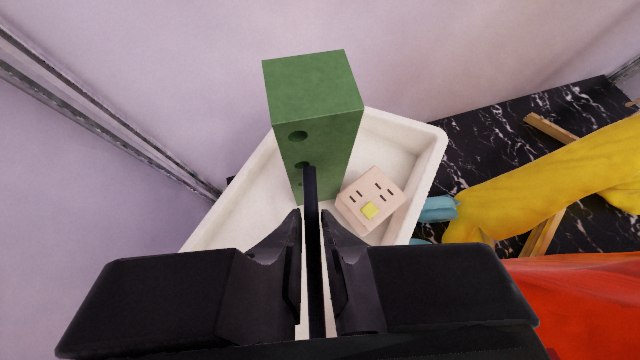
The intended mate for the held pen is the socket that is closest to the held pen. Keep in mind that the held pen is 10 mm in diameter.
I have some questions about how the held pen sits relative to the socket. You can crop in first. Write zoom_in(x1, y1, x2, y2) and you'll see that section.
zoom_in(270, 120, 370, 220)
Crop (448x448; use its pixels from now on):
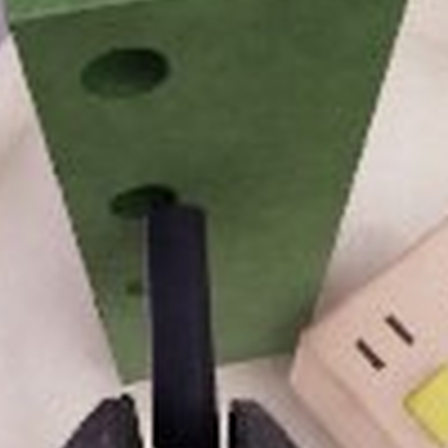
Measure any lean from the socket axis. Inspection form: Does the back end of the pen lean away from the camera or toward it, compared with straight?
The back end leans 5° away from the camera.
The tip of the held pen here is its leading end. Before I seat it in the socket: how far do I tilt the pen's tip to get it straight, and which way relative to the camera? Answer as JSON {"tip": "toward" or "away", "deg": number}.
{"tip": "away", "deg": 5}
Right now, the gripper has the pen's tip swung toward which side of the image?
Right
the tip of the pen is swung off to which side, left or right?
right
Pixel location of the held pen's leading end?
[175, 214]
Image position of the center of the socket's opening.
[143, 202]
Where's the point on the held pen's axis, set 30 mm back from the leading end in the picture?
[184, 403]
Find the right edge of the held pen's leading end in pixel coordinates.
[206, 212]
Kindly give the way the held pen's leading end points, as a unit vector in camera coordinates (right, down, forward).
[-0.06, -0.96, 0.29]
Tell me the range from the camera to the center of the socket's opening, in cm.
16.1 cm
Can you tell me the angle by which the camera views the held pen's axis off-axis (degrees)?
70 degrees
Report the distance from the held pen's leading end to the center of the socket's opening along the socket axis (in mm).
4.3 mm
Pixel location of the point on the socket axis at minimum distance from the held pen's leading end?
[148, 226]
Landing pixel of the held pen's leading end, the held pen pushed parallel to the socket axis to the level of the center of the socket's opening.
[169, 190]
